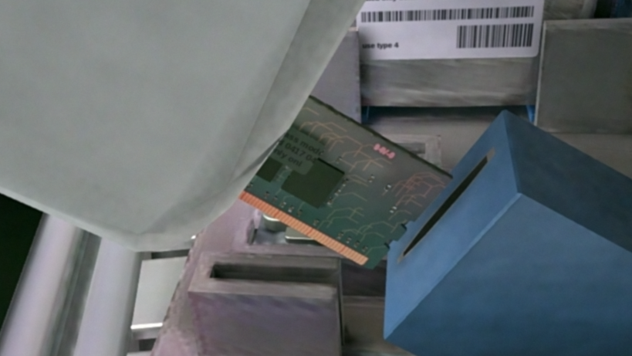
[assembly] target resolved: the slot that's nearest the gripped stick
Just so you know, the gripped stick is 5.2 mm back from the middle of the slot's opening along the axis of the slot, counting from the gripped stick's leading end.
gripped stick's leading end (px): (410, 225)
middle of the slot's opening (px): (442, 209)
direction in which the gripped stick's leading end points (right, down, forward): [0.87, 0.48, 0.11]
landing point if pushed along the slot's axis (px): (430, 236)
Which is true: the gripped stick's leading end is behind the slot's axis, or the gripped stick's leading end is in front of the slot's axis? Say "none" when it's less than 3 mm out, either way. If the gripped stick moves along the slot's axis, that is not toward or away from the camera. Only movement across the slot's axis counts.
none
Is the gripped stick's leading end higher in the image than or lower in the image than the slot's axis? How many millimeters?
6 mm lower
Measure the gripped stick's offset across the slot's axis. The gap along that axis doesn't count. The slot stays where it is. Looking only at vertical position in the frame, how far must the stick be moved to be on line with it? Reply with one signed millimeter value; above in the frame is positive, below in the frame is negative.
+6 mm
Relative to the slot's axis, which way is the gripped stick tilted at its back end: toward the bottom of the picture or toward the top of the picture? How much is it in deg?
1° up
